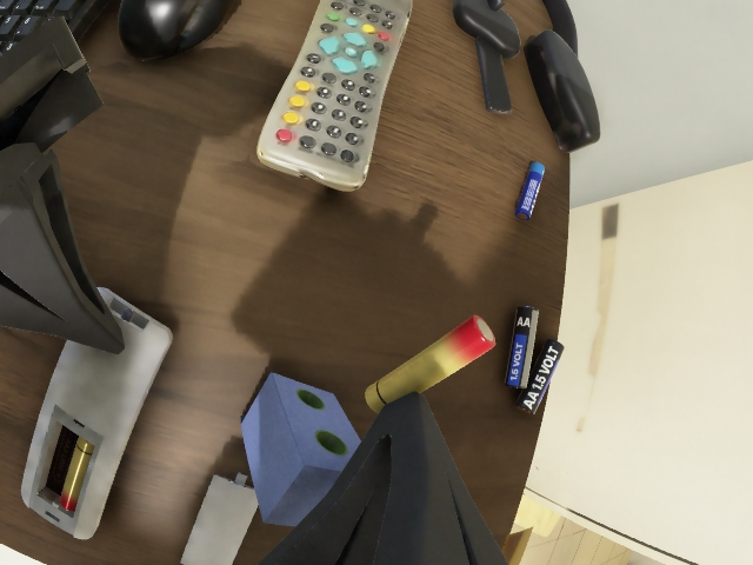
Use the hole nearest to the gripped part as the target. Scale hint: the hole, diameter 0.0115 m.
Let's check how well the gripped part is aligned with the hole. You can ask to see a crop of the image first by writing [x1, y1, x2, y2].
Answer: [260, 230, 520, 490]
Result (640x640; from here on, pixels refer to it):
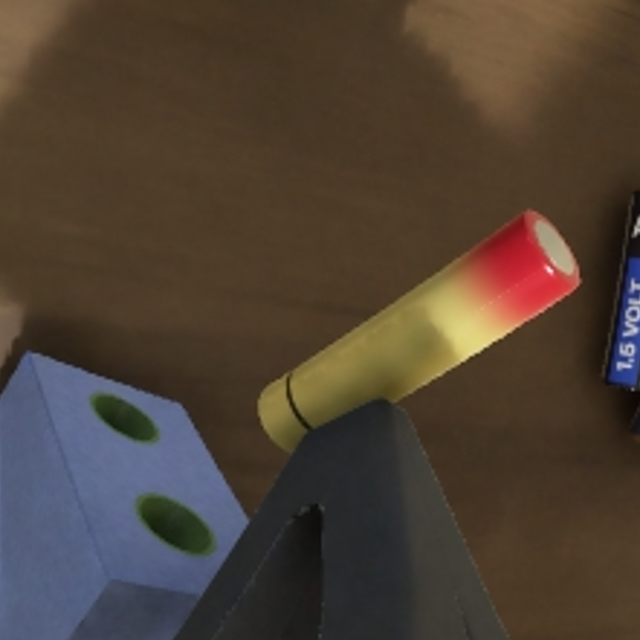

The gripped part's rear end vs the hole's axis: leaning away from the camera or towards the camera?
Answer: towards

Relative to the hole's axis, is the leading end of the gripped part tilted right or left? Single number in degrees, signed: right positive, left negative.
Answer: -18

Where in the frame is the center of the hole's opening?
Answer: (175, 524)

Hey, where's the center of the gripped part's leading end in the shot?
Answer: (281, 423)

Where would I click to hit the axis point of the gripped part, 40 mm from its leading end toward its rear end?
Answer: (524, 267)

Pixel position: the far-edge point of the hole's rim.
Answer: (187, 509)

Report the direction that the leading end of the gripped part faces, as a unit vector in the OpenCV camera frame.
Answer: [-0.68, 0.59, 0.45]

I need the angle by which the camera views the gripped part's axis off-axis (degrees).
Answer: 52 degrees

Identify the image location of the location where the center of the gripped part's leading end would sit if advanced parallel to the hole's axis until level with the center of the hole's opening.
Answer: (197, 541)
